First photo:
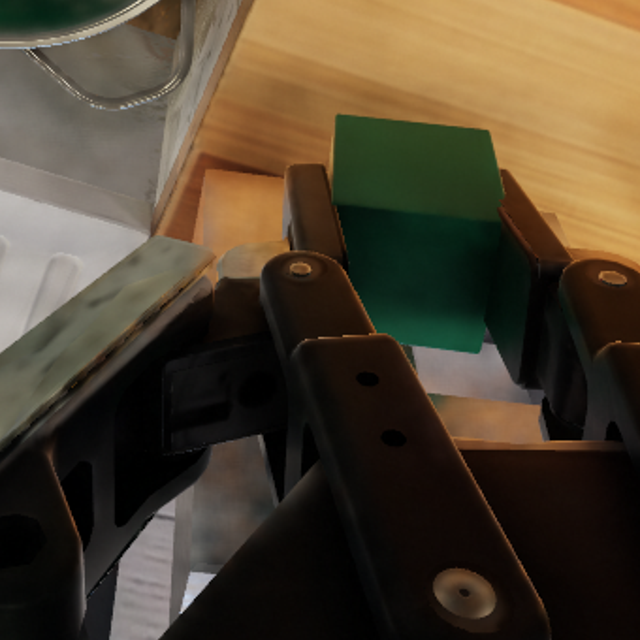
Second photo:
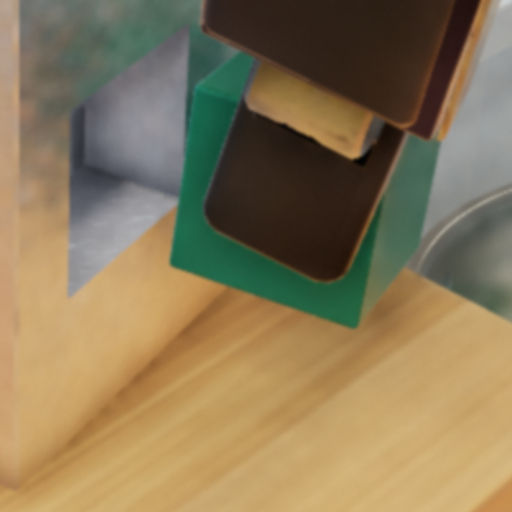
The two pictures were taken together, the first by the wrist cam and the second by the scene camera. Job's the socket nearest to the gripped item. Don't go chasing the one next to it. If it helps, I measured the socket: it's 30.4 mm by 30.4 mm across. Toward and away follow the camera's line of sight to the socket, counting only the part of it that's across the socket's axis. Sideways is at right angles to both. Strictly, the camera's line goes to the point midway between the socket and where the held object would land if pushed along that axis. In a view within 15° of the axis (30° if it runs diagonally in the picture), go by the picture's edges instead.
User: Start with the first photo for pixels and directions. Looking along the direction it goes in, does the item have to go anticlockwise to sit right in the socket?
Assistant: Yes
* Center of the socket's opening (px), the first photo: [485, 335]
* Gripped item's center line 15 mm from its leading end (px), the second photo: [314, 171]
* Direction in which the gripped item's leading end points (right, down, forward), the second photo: [-0.90, -0.28, 0.33]
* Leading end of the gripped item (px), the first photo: [393, 289]
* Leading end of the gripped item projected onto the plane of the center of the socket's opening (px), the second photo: [194, 132]
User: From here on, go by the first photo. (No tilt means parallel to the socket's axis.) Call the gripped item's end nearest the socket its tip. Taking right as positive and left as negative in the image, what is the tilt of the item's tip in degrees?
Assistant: 7°
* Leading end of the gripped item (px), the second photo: [220, 141]
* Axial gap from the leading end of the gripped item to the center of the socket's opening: 4 mm
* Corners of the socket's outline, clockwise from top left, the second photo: [70, 111], [190, 21], [181, 200], [67, 300]
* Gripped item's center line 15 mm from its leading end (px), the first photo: [405, 227]
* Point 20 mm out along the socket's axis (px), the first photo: [518, 258]
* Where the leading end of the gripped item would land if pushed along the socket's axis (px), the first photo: [388, 305]
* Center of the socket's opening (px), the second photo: [129, 159]
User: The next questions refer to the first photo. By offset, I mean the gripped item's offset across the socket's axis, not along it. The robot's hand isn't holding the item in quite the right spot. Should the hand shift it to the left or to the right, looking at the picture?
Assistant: It should shift it to the right.
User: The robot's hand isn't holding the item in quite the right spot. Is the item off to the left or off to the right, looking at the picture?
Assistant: It's off to the left.
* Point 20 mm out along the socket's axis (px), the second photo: [254, 203]
